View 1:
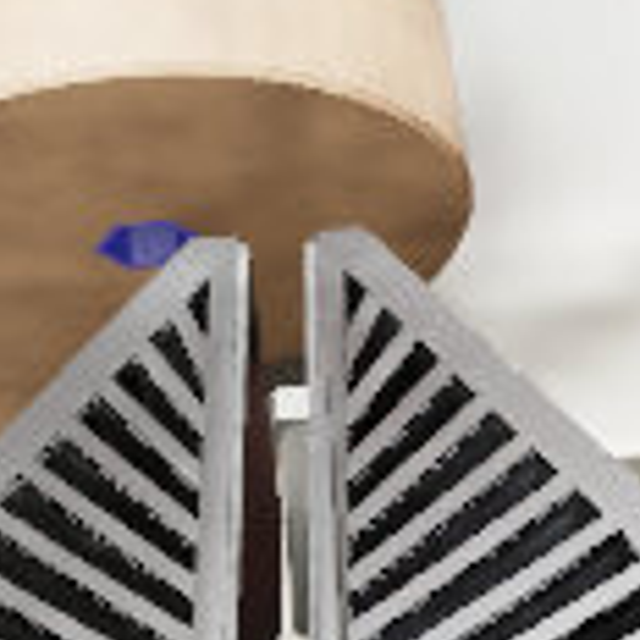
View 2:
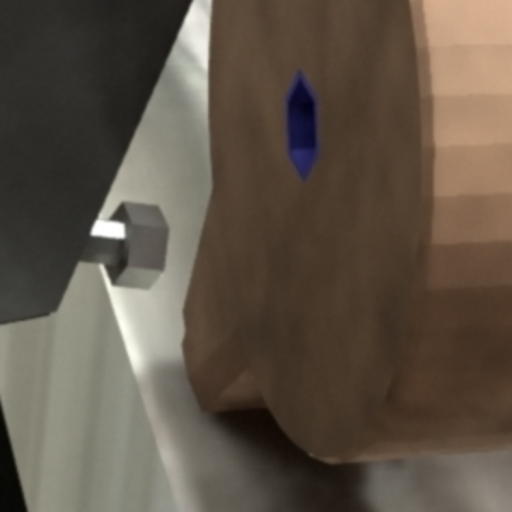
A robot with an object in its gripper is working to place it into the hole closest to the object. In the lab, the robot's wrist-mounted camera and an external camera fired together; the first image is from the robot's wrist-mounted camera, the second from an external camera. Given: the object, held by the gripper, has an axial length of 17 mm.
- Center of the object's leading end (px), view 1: (297, 407)
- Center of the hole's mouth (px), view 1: (148, 245)
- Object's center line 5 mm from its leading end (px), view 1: (302, 469)
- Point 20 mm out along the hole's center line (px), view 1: (165, 519)
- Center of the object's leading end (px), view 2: (153, 247)
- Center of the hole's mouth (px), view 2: (301, 125)
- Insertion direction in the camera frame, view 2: [0.95, -0.05, 0.31]
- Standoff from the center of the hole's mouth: 12 mm
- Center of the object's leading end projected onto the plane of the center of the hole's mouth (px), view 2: (336, 238)
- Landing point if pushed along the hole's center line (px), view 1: (282, 251)

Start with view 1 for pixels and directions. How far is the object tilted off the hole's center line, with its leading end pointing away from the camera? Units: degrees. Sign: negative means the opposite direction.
11

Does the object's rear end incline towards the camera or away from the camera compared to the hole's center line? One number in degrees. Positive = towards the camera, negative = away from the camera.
11

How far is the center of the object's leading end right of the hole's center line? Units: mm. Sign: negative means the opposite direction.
9

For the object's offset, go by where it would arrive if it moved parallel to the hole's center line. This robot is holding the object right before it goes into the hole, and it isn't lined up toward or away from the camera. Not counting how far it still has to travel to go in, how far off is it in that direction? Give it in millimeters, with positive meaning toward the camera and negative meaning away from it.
-3 mm

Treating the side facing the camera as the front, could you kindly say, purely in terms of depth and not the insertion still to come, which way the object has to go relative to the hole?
Toward the front
